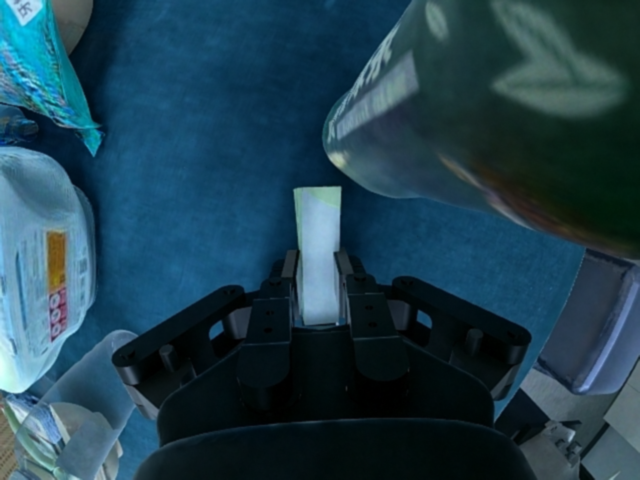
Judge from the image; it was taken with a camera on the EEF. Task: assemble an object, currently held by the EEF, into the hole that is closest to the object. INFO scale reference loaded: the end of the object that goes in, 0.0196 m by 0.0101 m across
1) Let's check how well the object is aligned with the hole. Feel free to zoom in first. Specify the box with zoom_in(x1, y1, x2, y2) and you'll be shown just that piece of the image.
zoom_in(220, 190, 400, 370)
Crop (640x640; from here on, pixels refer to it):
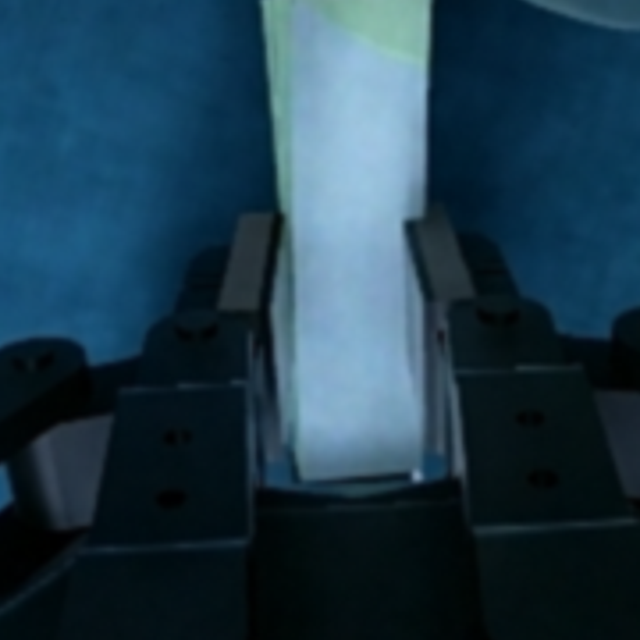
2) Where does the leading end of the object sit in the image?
(357, 465)
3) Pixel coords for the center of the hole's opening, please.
(354, 465)
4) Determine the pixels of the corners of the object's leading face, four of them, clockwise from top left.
(294, 456), (410, 447), (422, 473), (300, 483)
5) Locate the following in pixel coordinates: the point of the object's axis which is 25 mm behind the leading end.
(355, 320)
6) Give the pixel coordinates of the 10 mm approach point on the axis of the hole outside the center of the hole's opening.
(354, 412)
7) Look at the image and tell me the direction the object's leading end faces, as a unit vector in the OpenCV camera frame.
[0.01, 0.98, 0.20]
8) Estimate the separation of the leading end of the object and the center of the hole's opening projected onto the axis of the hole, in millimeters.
4
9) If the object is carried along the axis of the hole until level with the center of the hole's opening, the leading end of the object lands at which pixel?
(357, 486)
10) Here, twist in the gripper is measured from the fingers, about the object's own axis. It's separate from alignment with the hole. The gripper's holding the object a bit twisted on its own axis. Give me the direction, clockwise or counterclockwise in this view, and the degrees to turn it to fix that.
Clockwise, 7°
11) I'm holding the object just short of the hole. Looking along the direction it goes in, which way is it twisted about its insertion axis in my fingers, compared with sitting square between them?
Counterclockwise
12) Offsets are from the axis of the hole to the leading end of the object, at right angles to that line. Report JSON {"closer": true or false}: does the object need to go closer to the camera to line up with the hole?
{"closer": false}
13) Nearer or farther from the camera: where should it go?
farther
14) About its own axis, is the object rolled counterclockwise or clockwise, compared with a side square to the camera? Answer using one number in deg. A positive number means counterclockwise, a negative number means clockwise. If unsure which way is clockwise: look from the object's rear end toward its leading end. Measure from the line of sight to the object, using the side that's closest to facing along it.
8
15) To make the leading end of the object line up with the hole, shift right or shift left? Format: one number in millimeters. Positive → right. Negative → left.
-1
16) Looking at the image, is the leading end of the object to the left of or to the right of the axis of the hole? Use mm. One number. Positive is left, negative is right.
-1
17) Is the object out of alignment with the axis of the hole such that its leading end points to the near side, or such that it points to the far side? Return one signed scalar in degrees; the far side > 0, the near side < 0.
-1
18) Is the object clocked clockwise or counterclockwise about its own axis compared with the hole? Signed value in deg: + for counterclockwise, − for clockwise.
5
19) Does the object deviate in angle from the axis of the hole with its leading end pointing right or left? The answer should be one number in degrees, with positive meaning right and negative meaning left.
1
